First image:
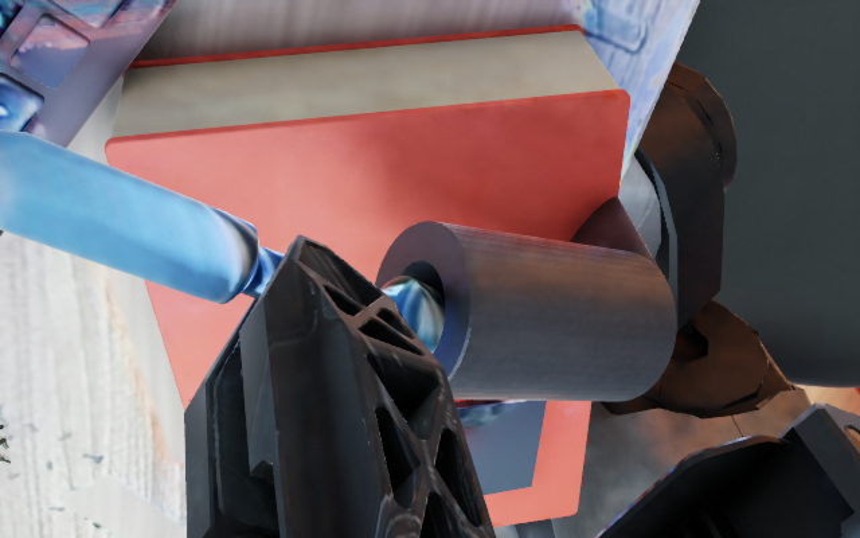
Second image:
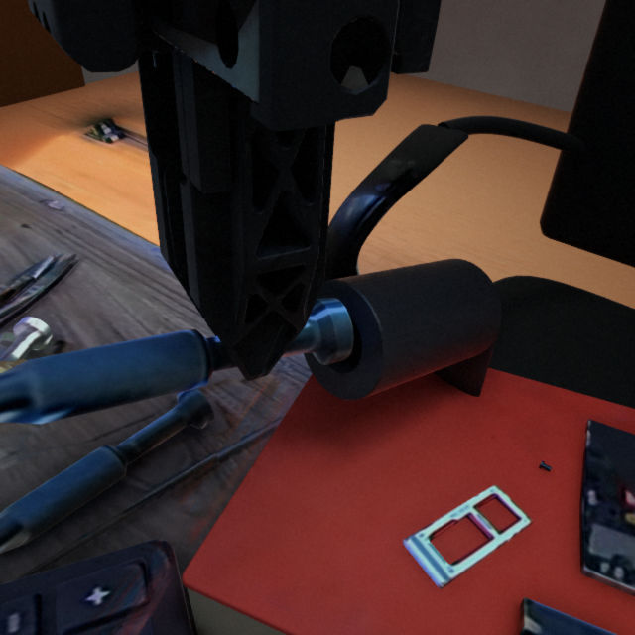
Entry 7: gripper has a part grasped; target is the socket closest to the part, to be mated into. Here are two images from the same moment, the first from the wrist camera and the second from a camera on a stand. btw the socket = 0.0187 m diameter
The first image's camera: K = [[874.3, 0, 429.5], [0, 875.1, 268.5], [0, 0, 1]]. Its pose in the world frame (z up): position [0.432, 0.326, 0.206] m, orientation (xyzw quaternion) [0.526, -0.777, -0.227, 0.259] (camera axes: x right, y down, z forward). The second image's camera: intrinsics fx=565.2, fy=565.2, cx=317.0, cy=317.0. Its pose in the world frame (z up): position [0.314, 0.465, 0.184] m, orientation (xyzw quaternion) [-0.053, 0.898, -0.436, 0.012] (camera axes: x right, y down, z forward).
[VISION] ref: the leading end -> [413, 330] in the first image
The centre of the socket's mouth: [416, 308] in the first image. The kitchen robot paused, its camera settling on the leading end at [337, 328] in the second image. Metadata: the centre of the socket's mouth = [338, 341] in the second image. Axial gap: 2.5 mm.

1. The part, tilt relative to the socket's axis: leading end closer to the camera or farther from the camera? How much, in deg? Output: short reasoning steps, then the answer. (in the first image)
If it were straight, the part would be seen about 56° from end-on
It's seen about 54° from end-on
Its back end leans 56 - 54 = 2° closer to the camera, so its leading end points farther from the camera
=> 2 degrees farther

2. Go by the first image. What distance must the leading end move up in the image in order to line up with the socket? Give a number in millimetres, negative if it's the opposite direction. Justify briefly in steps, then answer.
Leading end at [413, 330], socket at [416, 308]
Gap along the axis ≈ 2.5 mm
Pushed straight in, it lands at [424, 330]
Its miss has a component of 21.3 px down in the image
Scale that way ≈ 5.22 px/mm
Offset = 21.3 / 5.22 = 4.1 mm
=> +4.1

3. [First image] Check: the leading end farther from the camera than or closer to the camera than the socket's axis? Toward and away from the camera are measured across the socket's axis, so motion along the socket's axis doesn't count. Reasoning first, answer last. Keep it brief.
The first image: leading end at [413, 330], socket at [416, 308]
The second image: leading end at [337, 328], socket at [338, 341]
Let g be the gap along the axis, d the offset away from the first image's camera, and s the offset downward in the first image
s ≈ 4.1 mm
In the first image it looks 0.2 mm out along the axis: 0.83 g + 0.56 d - 0.01 s = 0.2
In the second image it looks -3.4 mm across the axis (down is positive): 1.0 d = -3.4
Solving: g = 2.6 mm, d = -3.4 mm
=> closer

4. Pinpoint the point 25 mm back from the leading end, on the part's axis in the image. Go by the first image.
[304, 287]

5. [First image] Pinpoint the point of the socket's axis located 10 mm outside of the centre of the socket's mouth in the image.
[372, 305]

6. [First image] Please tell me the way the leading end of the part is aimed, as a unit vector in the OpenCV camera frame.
[0.74, 0.33, 0.58]

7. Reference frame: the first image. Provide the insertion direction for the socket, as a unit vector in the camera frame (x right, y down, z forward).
[0.82, 0.10, 0.57]

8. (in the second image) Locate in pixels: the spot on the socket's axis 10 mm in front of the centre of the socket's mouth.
[311, 348]

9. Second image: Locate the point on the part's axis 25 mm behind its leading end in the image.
[251, 346]

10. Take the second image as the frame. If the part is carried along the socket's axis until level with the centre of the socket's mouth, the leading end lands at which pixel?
[344, 326]
